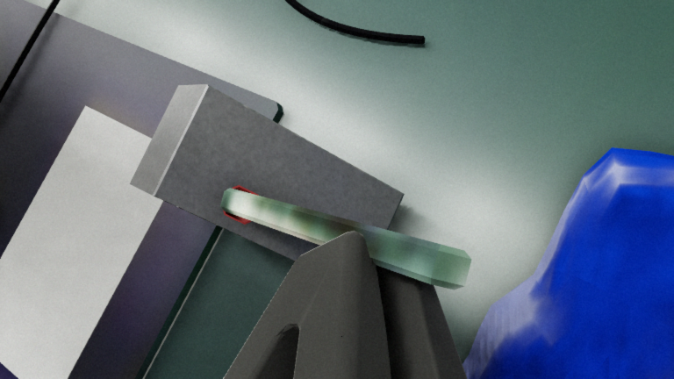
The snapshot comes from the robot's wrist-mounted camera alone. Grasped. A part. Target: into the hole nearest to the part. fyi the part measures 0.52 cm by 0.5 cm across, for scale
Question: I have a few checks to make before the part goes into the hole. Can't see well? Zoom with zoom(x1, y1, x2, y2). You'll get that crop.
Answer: zoom(160, 130, 310, 280)
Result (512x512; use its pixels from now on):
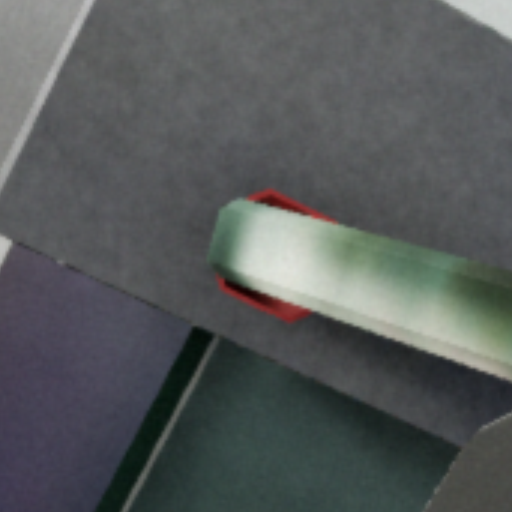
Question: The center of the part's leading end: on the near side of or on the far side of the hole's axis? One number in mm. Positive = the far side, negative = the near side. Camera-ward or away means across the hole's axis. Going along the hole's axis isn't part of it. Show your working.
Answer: Leading end at [252, 243], hole at [279, 256]
Gap along the axis ≈ 7.8 mm
Pushed straight in, it lands at [212, 228]
Its miss has a component of 72.7 px to the near side
Scale that way ≈ 14.55 px/mm
Offset = 72.7 / 14.55 = 5.0 mm
=> -5.0
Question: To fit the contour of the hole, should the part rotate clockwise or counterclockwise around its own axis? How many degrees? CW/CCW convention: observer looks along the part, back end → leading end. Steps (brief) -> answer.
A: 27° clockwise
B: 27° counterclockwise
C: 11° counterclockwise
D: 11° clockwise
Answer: Across its leading end, its midline runs from [241, 282] to [263, 204]
Matched to the hole, that would run from [235, 280] to [269, 206]
So it's rolled about 11° counterclockwise
=> D
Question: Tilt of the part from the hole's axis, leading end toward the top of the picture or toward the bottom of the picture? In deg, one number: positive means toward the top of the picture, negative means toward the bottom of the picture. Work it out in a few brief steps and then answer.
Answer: Leading end at [252, 243]
30 mm back along its center line: [449, 304]
If it were straight, that would be at [444, 315]
The difference has a component of 12.2 px toward the top of the picture
At about 19.42 px/mm, that's 12.2 / 19.42 = 0.6 mm
Its back end leans asin(0.6 / 30) = 1° that way, so its leading end points toward the bottom of the picture
=> -1
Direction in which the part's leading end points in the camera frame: [-0.46, -0.09, 0.88]
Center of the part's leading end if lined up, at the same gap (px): [322, 271]
